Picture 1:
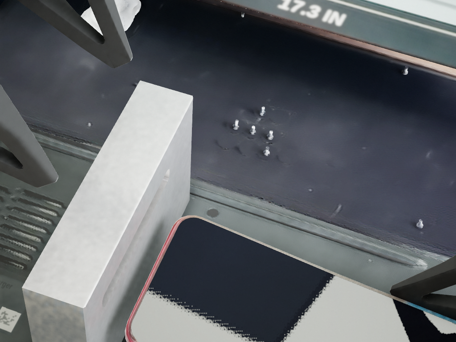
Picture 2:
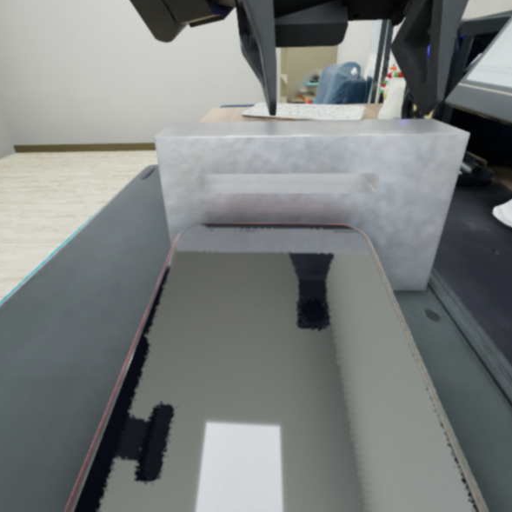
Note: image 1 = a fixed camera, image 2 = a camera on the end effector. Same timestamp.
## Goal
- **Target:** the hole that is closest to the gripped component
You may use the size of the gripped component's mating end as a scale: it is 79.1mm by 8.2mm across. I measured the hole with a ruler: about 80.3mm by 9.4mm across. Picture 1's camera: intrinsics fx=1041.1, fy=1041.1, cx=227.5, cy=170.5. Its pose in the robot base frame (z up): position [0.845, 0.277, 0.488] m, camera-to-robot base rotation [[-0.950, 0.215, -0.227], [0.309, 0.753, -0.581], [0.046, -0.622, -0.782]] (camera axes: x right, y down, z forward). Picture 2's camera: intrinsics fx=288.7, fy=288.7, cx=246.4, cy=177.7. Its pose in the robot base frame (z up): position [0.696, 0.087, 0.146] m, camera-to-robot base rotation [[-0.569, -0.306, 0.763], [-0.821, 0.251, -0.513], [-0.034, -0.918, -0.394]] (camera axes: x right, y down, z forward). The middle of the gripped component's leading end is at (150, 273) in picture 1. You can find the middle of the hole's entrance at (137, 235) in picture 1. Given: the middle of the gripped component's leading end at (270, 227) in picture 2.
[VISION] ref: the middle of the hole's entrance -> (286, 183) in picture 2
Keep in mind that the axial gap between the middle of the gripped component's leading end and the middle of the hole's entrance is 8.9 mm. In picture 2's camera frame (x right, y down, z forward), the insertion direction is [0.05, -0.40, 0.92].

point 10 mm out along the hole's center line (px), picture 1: (157, 241)
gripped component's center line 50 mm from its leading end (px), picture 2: (275, 342)
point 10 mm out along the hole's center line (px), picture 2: (288, 193)
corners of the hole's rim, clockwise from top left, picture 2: (194, 174), (381, 173), (377, 193), (196, 193)
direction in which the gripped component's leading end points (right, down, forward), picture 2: [0.04, -0.51, 0.86]
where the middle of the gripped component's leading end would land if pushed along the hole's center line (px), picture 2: (269, 216)
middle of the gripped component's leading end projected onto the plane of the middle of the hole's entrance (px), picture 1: (132, 267)

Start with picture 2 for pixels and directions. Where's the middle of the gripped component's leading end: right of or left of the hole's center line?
left

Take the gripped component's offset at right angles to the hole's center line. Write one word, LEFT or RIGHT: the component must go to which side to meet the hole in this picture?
RIGHT

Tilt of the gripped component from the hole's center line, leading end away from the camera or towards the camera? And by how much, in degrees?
towards, 7.6 degrees

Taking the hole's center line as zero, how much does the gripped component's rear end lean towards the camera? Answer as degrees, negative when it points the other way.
-7.6

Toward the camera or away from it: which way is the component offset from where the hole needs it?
Away
